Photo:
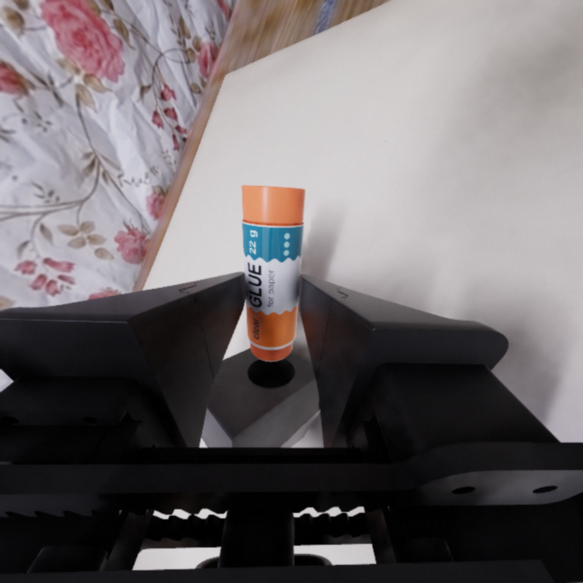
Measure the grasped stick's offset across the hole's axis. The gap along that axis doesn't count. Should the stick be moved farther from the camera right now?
No
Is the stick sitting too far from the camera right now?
Yes
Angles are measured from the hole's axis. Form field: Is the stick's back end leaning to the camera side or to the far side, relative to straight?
The back end leans 8° to the camera side.
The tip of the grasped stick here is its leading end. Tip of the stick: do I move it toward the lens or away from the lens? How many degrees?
Toward the lens, 8°
